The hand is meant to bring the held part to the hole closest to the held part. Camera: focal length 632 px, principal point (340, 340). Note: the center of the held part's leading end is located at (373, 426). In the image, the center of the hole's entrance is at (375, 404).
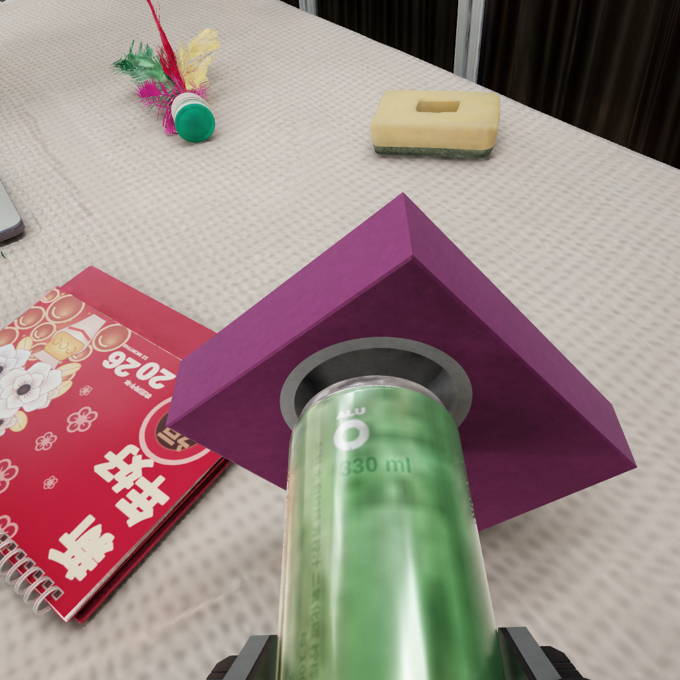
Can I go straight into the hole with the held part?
No. Swing the held part's rear end 3° away from the camera, pivoting on its leading end. Shift the held part 1.4 mm right and 3.8 mm away from the camera. Then guide it straight in.
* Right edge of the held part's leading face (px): (448, 422)
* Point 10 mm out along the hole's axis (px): (377, 427)
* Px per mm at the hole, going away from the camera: 1.8
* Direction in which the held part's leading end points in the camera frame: [-0.01, -0.67, 0.74]
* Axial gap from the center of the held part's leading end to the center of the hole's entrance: 12.4 mm
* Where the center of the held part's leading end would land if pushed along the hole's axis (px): (371, 397)
